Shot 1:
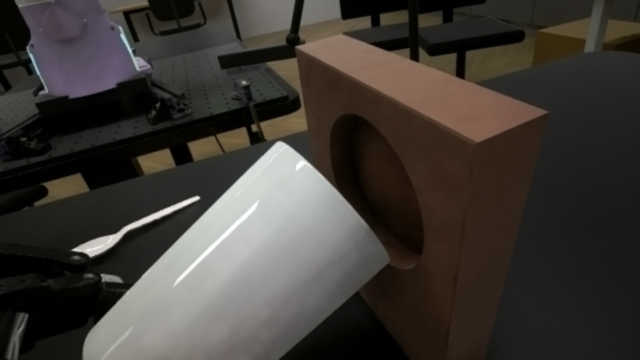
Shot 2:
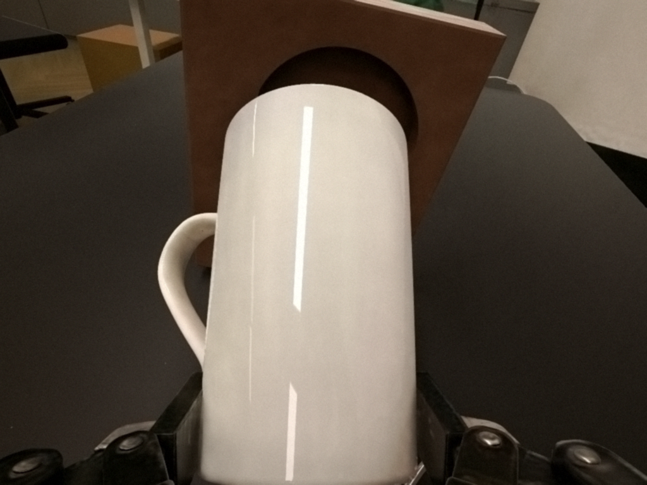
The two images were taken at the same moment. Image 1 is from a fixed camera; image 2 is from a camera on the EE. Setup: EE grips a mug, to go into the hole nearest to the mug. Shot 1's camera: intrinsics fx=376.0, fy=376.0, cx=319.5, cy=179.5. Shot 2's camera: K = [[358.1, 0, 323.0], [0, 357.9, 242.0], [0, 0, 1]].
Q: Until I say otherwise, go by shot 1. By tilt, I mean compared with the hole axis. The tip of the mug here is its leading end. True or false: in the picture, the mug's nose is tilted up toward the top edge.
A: True

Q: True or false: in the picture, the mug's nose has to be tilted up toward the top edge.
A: False

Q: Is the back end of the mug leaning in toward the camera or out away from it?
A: away

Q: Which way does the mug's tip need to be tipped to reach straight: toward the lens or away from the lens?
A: Away from the lens, by 12°.

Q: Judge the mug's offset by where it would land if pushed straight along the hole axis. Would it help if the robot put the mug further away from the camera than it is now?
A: No

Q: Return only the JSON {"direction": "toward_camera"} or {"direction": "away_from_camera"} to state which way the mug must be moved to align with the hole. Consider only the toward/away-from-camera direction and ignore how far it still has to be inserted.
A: {"direction": "toward_camera"}

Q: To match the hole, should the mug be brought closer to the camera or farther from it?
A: Closer

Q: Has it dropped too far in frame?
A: No

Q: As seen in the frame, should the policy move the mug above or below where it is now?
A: Below
